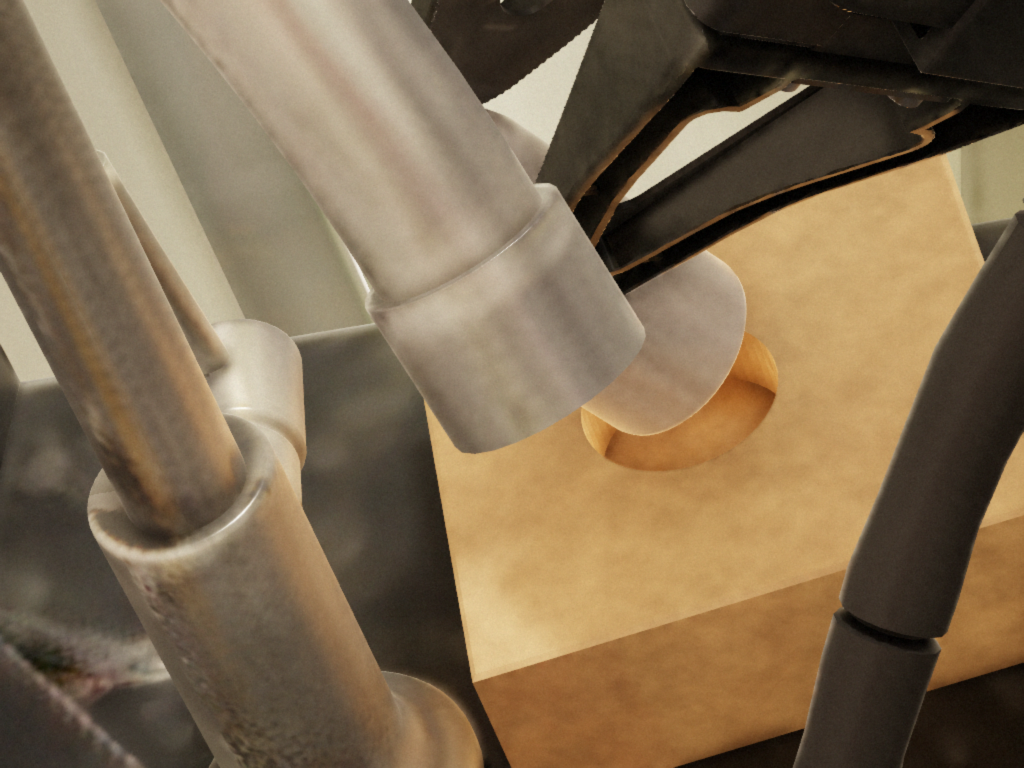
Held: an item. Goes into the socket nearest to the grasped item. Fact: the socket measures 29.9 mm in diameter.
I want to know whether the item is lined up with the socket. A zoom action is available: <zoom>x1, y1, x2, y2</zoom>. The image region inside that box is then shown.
<zoom>500, 150, 860, 510</zoom>
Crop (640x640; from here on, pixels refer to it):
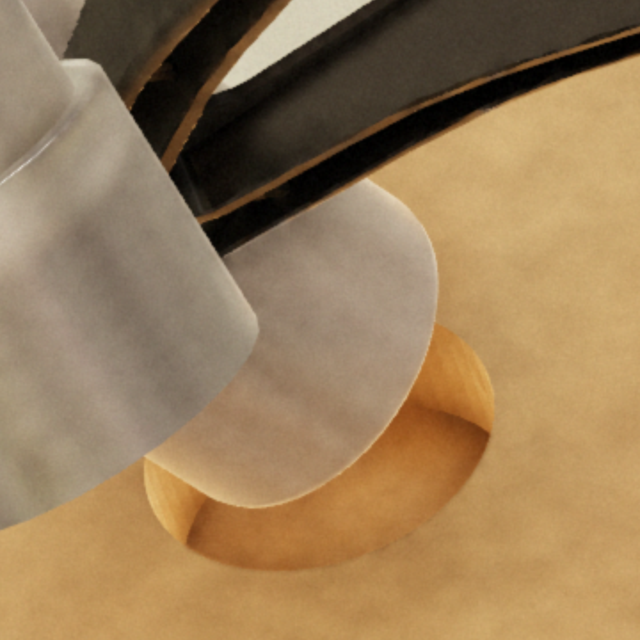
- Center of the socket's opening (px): [318, 437]
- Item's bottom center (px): [315, 356]
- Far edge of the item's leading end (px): [272, 246]
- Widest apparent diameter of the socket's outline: 362 px
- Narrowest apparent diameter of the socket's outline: 247 px
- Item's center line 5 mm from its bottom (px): [274, 329]
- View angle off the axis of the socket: 47°
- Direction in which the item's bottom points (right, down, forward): [0.69, 0.42, 0.58]
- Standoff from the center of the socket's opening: 8 mm
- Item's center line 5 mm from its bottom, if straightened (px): [300, 313]
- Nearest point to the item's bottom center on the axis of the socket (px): [292, 367]
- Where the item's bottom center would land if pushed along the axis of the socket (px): [340, 425]
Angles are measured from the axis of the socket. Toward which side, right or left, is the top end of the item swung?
left
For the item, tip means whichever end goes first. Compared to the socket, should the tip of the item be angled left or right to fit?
Left.
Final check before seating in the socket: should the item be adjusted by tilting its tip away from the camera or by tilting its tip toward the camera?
It should be adjusted by tilting its tip 2° toward the camera.
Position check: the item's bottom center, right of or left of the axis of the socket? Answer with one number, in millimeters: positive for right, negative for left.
2
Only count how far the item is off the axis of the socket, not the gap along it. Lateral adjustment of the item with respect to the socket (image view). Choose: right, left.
Left
